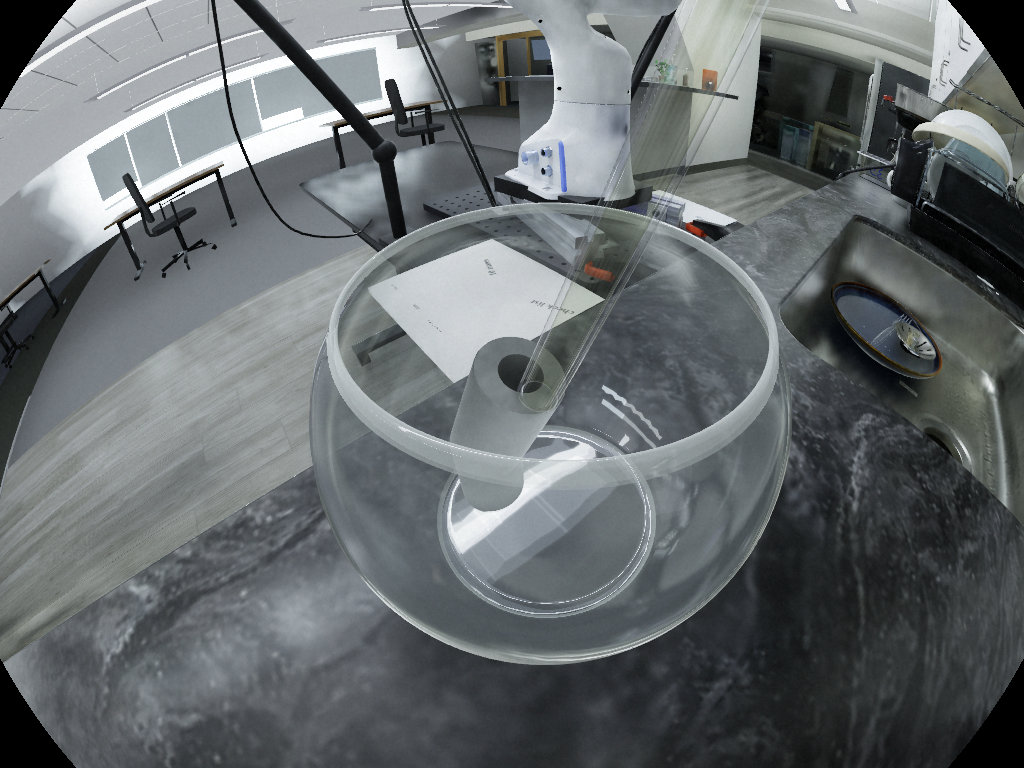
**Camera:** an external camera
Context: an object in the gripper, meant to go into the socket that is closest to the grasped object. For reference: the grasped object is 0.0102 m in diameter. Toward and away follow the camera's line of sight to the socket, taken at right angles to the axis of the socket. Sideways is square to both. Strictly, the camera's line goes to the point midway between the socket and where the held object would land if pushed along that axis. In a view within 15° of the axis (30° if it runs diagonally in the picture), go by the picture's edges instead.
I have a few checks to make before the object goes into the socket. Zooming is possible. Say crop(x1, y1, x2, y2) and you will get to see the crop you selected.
crop(440, 280, 640, 480)
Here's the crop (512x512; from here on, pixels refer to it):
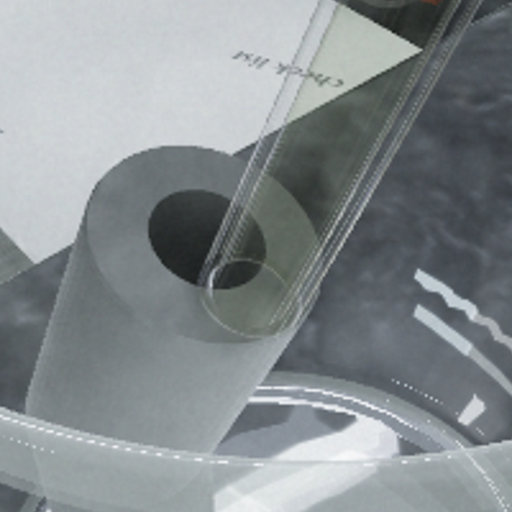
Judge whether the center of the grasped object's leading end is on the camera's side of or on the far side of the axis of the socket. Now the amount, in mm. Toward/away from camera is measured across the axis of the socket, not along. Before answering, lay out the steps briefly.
Leading end at [249, 294], socket at [207, 237]
Gap along the axis ≈ 1.2 mm
Pushed straight in, it lands at [245, 301]
Its miss has a component of 38.0 px towards the camera
Scale that way ≈ 7.95 px/mm
Offset = 38.0 / 7.95 = 4.8 mm
Final answer: camera's side, 4.8 mm
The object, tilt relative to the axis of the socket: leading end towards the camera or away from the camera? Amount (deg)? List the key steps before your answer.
Leading end at [249, 294]
30 mm back along its center line: [369, 58]
If it were straight, that would be at [379, 69]
The difference has a component of 5.4 px away from the camera
At about 7.97 px/mm, that's 5.4 / 7.97 = 0.7 mm
Its back end leans asin(0.7 / 30) = 1° that way, so its leading end points towards the camera
Final answer: towards, 1°
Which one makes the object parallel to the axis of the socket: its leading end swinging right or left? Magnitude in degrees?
left, 2°
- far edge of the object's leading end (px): [267, 258]
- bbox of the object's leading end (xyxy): [197, 251, 300, 340]
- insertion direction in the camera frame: [-0.27, 0.57, 0.78]
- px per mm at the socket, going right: 10.2
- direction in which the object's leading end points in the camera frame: [-0.25, 0.60, 0.76]
